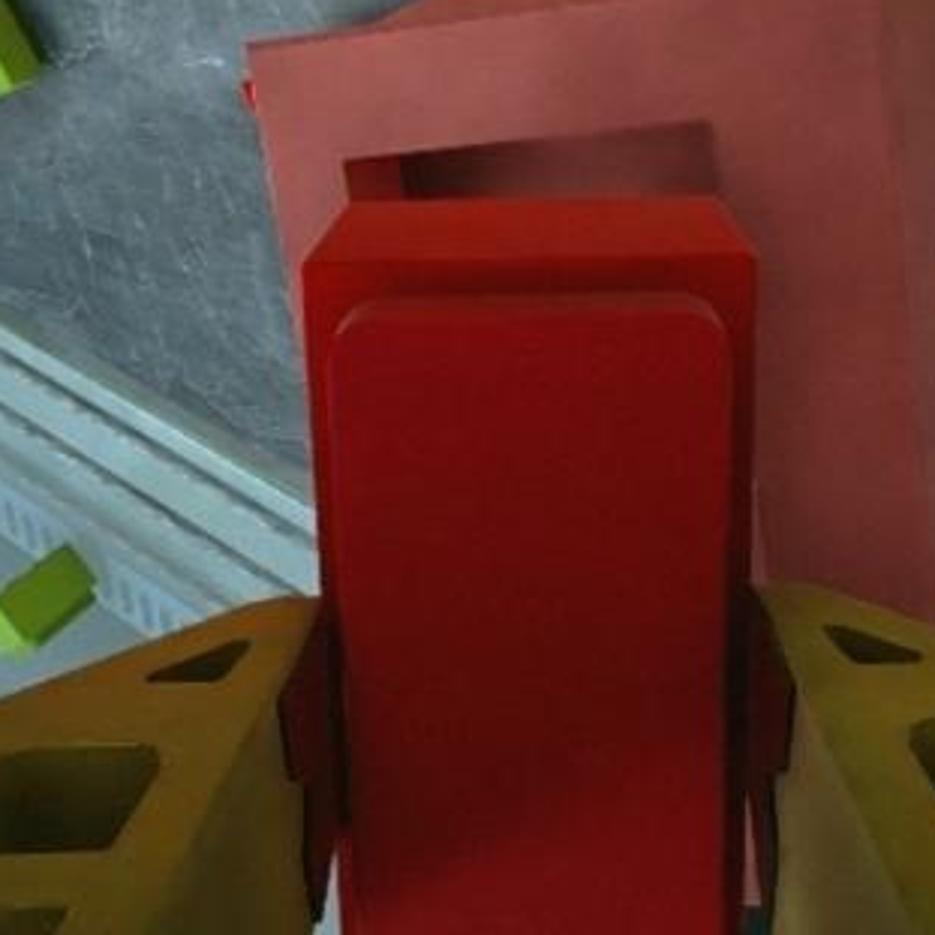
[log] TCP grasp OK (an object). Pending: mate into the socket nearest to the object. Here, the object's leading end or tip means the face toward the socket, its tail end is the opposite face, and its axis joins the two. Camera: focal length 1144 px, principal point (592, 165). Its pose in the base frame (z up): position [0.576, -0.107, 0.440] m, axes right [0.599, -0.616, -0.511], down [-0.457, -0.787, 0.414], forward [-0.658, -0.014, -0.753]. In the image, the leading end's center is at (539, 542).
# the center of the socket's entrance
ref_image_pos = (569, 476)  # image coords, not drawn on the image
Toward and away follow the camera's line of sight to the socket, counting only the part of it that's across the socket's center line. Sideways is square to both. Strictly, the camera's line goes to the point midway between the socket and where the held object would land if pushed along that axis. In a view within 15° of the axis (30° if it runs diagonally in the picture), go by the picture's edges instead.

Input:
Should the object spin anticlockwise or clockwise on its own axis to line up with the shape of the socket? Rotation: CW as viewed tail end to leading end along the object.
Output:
Anticlockwise
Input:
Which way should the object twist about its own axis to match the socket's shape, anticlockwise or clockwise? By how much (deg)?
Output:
8° anticlockwise
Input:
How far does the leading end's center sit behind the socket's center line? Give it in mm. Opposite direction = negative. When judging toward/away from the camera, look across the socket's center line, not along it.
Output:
0.4
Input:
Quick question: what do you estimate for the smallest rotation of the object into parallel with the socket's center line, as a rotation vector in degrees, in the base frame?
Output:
[-8, -10, 4]
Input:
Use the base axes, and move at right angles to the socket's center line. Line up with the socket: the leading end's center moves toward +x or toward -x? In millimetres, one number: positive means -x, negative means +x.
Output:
-0.2
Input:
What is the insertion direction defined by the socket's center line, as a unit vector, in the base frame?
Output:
[-0.44, 0.00, -0.90]
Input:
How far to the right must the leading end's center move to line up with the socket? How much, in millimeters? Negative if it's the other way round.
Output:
-0.2
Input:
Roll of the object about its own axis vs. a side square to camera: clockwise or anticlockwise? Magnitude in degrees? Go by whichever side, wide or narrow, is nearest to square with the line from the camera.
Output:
1° anticlockwise
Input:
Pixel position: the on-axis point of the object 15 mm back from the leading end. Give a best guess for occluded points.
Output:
(538, 642)
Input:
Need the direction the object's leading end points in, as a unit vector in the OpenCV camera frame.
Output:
[-0.04, -0.19, 0.98]
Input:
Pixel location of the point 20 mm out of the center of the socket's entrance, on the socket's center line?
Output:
(517, 580)
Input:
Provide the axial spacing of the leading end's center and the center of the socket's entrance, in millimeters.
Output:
12.7
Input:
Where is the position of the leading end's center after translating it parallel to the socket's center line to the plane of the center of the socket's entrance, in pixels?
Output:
(570, 480)
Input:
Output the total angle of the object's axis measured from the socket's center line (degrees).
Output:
14
